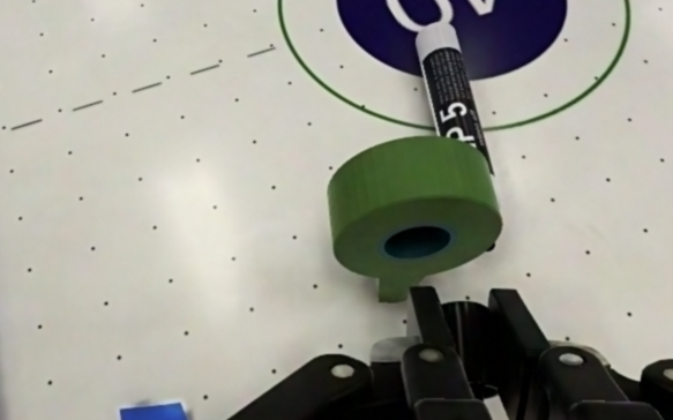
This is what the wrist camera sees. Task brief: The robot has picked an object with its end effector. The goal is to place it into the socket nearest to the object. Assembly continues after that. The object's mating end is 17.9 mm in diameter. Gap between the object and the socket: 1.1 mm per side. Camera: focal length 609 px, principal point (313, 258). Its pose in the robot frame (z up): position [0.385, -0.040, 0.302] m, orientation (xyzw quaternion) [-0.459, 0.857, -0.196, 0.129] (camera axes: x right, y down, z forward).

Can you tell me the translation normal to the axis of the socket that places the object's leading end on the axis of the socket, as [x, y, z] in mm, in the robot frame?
[3.6, 6.6, -3.9]
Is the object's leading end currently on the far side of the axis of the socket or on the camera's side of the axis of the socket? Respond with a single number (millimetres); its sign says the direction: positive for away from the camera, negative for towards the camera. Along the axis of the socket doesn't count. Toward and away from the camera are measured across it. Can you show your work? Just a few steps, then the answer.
Leading end at (459, 311), socket at (417, 243)
Gap along the axis ≈ 24.8 mm
Pushed straight in, it lands at (443, 234)
Its miss has a component of 3.4 px towards the camera
Scale that way ≈ 1.53 px/mm
Offset = 3.4 / 1.53 = 2.2 mm
Final answer: -2.2
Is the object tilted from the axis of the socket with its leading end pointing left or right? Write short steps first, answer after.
Leading end at (459, 311)
10 mm back along its center line: (462, 345)
If it were straight, that would be at (466, 345)
The difference has a component of 4.6 px left
At about 3.76 px/mm, that's 4.6 / 3.76 = 1.2 mm
Its tail end leans asin(1.2 / 10) = 7° that way, so its leading end points right
Final answer: Right
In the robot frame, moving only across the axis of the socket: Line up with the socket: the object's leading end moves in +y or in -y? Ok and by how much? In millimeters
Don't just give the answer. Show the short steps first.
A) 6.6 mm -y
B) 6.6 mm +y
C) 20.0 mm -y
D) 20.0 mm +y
Move right ≈ -8.2 mm, along [-0.46, -0.86, 0.21]
Move away from the camera ≈ 2.2 mm, along [-0.10, -0.19, -0.98]
y: -8.2 × -0.86 + 2.2 × -0.19 = 6.6 mm
Final answer: B
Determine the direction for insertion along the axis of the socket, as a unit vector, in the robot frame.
[0.88, -0.47, 0.00]
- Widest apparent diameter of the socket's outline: 67 px
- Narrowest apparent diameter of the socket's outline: 30 px
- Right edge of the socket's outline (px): (450, 236)
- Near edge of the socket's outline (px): (413, 227)
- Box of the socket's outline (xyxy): [384, 226, 450, 258]
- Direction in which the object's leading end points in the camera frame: [0.04, -0.89, 0.45]
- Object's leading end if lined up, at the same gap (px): (431, 319)
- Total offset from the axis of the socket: 8.5 mm
